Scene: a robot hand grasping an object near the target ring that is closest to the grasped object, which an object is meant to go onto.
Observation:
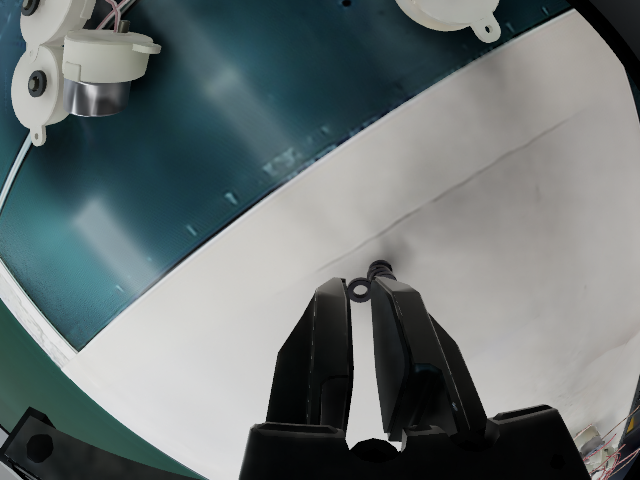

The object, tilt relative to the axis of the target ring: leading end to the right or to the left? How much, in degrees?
1° right
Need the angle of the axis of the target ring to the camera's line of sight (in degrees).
34
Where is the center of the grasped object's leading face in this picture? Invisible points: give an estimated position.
(360,288)
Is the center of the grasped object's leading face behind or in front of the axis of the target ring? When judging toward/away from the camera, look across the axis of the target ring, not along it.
In front
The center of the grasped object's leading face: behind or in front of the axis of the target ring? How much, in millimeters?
4 mm in front
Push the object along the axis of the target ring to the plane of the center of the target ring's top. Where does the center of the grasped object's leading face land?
(359,280)
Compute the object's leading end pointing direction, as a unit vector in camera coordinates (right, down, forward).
[0.04, -0.40, 0.92]
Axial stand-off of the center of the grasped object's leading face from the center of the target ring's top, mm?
5 mm
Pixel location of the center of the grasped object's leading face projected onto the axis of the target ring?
(387,293)
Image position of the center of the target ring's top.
(385,285)
